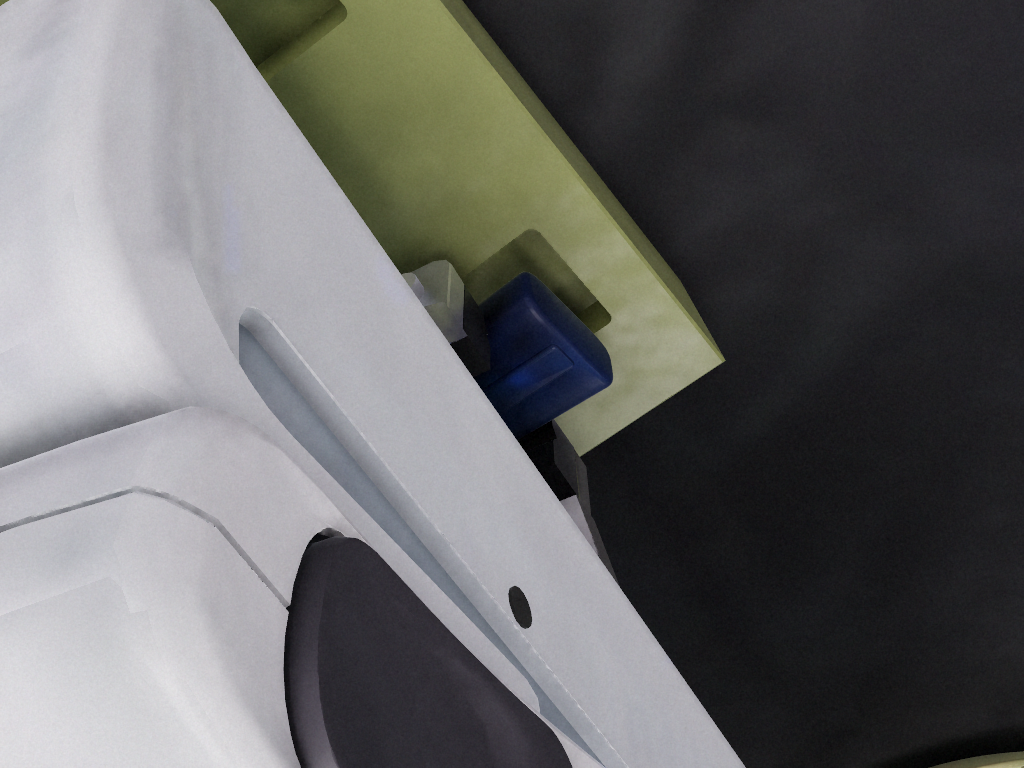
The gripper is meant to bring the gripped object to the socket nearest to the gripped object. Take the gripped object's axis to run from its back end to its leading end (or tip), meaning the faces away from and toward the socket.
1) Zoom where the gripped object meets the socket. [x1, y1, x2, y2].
[310, 150, 720, 560]
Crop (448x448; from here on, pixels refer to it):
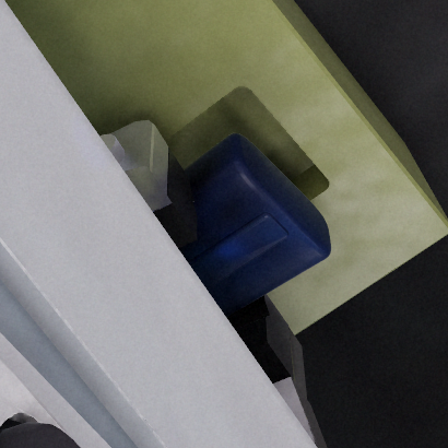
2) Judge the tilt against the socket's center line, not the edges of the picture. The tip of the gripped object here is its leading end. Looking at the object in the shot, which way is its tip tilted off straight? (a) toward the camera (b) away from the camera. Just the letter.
b
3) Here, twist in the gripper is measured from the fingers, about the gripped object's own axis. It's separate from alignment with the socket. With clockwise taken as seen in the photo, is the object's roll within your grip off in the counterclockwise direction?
Yes
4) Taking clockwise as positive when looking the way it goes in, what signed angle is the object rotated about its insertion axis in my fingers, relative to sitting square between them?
-13°
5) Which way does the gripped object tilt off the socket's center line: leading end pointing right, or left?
Right
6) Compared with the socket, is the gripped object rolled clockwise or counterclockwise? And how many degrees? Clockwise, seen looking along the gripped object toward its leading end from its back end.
Counterclockwise, 6°
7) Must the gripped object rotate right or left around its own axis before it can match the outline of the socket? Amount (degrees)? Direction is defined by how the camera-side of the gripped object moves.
Right, 6°
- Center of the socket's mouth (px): (193, 203)
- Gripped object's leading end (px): (200, 228)
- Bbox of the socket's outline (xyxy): [50, 82, 332, 311]
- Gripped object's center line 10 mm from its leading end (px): (197, 262)
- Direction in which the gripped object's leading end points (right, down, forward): [0.03, -0.60, 0.80]
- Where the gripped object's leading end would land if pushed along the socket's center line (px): (192, 204)
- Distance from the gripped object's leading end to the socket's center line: 0.3 mm
